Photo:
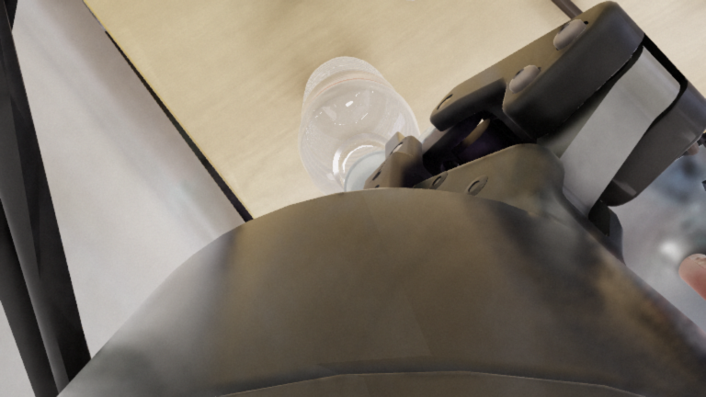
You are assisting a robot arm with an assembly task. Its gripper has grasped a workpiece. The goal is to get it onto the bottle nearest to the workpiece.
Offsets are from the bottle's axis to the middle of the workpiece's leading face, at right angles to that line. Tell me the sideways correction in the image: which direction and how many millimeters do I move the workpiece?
Left, 3 mm
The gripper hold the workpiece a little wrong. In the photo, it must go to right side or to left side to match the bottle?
Left side
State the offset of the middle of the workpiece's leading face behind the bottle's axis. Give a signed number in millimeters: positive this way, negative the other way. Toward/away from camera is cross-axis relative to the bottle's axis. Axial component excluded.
-4
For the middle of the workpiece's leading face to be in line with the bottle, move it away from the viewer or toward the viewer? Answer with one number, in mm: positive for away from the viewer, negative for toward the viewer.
+4
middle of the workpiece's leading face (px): (381, 186)
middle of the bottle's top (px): (367, 168)
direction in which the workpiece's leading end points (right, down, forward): [-0.09, -0.42, 0.90]
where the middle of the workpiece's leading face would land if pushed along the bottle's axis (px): (372, 158)
